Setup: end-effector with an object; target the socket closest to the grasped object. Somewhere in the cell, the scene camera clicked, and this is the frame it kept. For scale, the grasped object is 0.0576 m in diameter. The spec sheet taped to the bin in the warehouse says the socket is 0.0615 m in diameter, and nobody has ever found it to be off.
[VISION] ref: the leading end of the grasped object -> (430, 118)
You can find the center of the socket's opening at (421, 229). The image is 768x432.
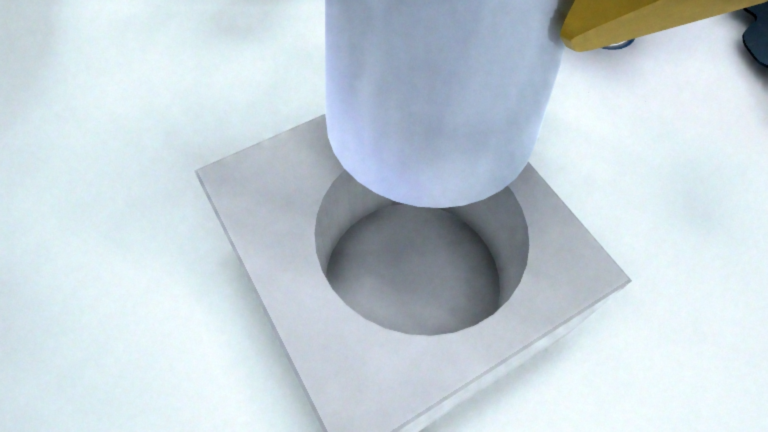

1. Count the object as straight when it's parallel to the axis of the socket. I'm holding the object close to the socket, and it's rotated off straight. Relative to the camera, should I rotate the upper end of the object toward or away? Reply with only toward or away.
toward
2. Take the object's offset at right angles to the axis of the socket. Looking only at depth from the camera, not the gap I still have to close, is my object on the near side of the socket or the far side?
It's on the far side.
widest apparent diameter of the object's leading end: 209 px
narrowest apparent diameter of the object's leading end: 159 px
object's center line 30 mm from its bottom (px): (443, 30)
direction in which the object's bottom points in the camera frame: [-0.02, 0.50, 0.86]
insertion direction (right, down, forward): [-0.02, 0.48, 0.88]
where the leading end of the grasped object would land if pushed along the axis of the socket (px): (424, 159)
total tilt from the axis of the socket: 2°
